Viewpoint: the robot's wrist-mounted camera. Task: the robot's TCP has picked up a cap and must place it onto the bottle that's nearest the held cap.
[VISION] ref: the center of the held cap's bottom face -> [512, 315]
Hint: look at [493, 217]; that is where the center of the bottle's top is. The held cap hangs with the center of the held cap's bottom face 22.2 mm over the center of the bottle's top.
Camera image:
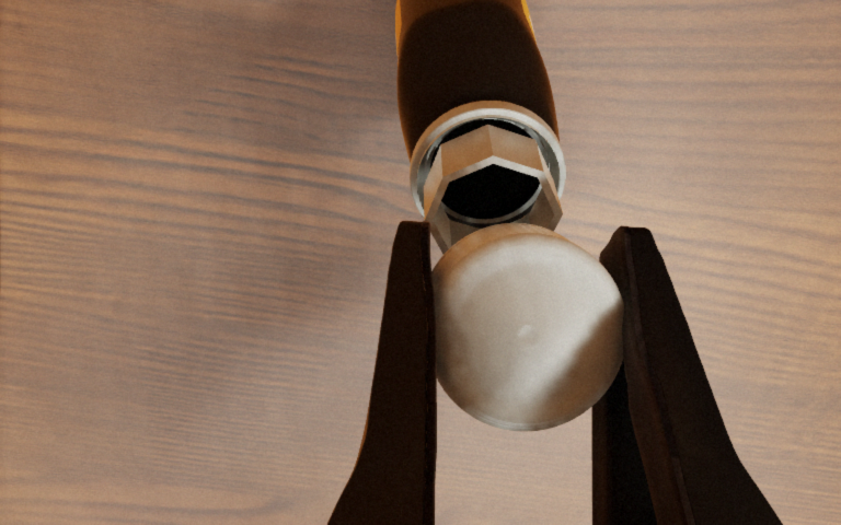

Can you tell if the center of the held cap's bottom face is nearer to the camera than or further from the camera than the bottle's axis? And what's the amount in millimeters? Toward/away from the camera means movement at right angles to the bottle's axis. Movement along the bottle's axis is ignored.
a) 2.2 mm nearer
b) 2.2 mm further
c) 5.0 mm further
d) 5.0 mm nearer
c
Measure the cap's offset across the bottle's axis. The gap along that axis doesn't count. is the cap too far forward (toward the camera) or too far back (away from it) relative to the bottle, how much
too far back, 5.0 mm
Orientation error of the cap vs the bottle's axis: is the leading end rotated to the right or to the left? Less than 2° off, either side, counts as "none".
left
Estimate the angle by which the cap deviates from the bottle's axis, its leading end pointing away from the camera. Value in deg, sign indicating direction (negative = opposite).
27
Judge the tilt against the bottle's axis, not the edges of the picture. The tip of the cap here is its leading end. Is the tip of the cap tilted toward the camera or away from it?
away
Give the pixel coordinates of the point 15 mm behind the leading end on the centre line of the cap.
[527, 334]
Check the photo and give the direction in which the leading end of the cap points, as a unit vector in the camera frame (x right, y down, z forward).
[-0.04, -0.12, 0.99]
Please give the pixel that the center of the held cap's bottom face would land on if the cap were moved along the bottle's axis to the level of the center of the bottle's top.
[500, 240]
